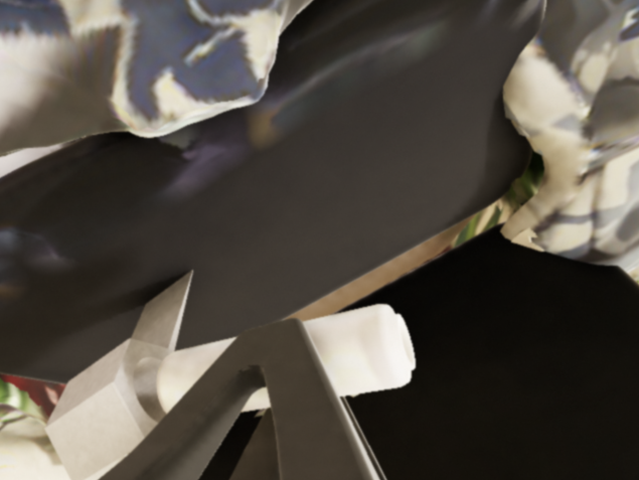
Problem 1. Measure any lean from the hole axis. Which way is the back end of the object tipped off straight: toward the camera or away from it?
The back end is tipped toward the camera.

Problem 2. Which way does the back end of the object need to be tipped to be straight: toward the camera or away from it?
The back end needs to be tipped away from the camera.

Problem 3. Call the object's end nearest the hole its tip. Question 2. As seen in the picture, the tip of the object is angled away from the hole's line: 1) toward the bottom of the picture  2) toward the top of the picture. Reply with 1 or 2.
2

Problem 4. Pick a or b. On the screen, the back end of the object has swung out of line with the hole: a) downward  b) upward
a

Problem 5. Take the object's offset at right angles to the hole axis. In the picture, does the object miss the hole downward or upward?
It misses downward in the picture.

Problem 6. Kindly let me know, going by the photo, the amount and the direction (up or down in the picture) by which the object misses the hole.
Down, 0.9 mm

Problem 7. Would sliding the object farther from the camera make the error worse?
No
